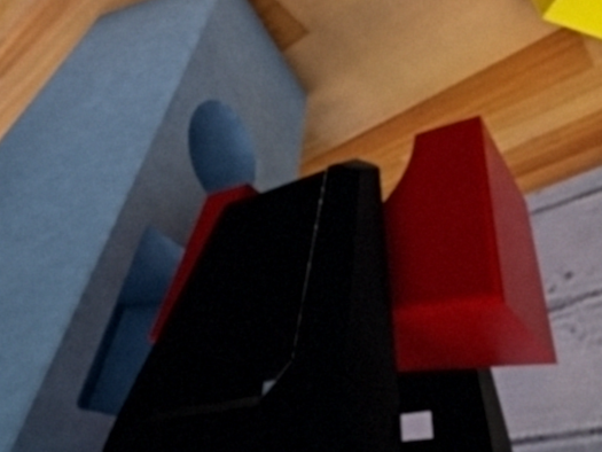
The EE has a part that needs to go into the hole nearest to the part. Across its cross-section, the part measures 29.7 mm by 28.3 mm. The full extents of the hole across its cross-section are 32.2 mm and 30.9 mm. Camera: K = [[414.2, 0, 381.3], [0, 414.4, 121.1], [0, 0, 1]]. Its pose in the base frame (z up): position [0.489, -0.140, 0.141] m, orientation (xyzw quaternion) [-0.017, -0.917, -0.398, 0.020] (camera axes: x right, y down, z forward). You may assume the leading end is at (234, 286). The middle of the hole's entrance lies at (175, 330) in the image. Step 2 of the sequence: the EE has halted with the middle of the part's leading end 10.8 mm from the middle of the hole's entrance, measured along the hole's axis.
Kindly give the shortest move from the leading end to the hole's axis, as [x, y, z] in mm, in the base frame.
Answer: [0.4, -1.4, 7.6]
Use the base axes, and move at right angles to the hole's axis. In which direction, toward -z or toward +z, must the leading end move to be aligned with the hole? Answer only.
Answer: +z
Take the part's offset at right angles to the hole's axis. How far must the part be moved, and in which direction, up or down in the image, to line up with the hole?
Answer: 6 mm down
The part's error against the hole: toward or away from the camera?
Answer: Away
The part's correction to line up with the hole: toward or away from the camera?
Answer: Toward
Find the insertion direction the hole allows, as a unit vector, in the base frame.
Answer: [0.96, 0.29, 0.00]
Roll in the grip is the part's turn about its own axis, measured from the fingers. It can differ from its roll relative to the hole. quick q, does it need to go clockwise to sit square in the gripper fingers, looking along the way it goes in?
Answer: no
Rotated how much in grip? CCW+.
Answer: -2°
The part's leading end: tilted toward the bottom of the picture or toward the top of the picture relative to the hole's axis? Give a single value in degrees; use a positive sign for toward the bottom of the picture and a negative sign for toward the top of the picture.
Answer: -1
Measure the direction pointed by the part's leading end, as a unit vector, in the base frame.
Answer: [0.88, 0.46, -0.11]
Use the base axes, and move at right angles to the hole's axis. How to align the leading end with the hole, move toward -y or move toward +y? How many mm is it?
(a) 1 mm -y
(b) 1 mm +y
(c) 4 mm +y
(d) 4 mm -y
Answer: a
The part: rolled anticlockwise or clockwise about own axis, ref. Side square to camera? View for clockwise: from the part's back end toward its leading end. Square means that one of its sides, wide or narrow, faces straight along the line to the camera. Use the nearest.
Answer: Clockwise
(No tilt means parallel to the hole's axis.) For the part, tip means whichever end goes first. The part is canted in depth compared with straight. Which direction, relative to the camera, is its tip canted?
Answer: Away from the camera
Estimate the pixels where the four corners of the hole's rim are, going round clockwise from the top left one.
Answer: (146, 223), (235, 284), (204, 435), (74, 407)
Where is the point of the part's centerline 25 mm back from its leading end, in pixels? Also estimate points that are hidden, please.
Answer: (332, 269)
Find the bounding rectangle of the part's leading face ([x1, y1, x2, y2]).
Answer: [145, 193, 291, 379]
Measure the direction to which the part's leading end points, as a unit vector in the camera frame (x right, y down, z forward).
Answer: [-0.88, 0.28, 0.39]
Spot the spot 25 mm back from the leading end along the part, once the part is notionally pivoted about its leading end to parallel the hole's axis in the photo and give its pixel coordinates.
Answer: (344, 265)
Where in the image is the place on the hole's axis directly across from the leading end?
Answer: (222, 321)
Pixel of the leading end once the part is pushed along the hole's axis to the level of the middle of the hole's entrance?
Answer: (190, 294)
